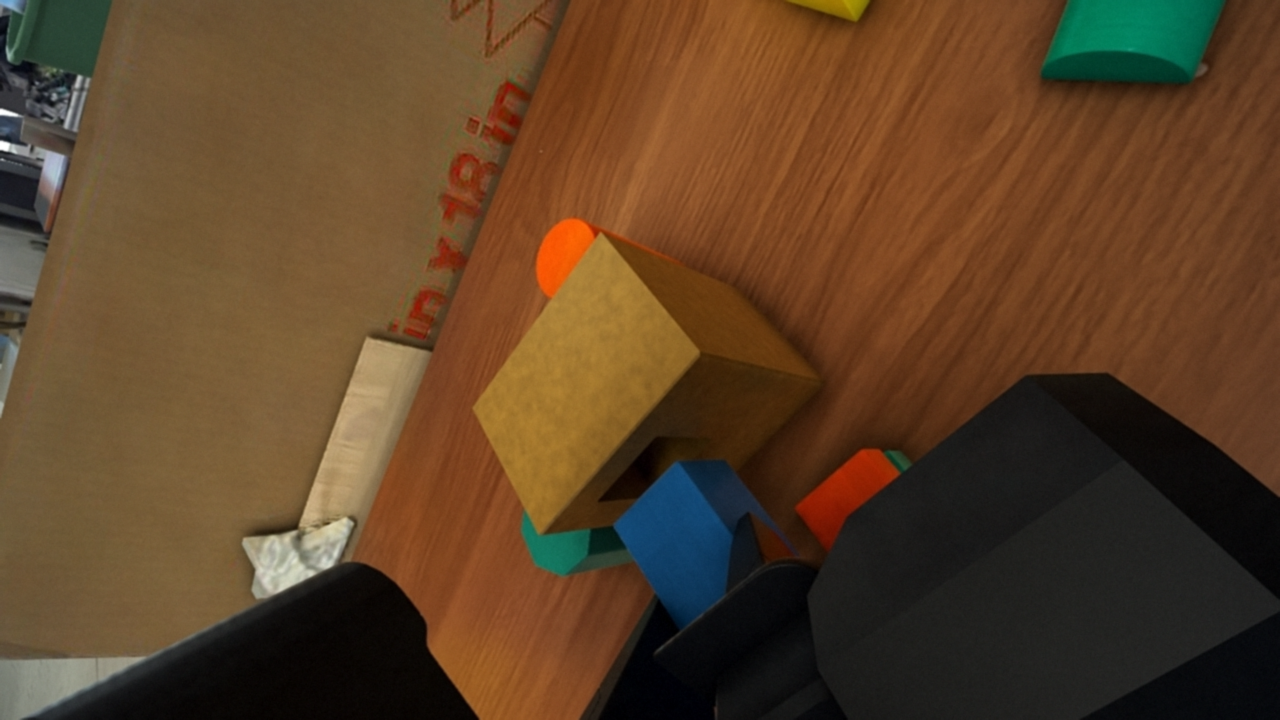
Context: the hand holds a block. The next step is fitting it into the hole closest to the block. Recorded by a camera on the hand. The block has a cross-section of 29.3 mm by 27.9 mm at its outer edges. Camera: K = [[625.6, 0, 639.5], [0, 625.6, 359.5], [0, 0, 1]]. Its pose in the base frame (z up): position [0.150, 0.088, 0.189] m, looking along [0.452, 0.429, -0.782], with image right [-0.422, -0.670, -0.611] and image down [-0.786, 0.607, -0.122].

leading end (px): [670, 490]
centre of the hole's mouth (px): [656, 469]
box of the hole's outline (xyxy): [596, 436, 713, 502]
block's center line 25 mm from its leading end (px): [721, 562]
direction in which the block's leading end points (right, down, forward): [-0.54, -0.70, 0.46]
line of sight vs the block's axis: 73.4°
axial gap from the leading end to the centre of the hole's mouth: 8.6 mm
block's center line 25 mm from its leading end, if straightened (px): [719, 563]
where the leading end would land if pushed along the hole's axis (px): [654, 467]
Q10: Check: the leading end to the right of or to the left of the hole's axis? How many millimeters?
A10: left, 0.2 mm
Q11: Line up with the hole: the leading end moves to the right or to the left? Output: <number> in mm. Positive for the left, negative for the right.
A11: -0.2
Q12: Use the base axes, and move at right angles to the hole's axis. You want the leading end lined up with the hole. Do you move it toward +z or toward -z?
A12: -z
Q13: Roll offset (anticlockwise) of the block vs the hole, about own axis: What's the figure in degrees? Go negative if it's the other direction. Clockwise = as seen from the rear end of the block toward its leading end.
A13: -3.1
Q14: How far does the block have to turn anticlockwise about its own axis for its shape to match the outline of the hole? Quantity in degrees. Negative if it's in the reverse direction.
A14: +3.1
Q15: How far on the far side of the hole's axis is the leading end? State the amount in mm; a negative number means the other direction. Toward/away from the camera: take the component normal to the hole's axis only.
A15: -2.2
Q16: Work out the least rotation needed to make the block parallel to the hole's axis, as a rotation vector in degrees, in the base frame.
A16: [0, 3, 0]
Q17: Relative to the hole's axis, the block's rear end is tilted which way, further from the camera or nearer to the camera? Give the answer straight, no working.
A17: further
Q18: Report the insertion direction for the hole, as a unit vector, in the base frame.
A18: [0.99, 0.15, 0.00]
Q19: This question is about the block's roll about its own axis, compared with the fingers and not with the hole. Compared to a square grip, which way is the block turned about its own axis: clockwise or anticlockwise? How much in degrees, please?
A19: clockwise, 1.4°
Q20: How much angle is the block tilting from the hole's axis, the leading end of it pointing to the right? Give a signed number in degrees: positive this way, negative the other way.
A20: -1.2
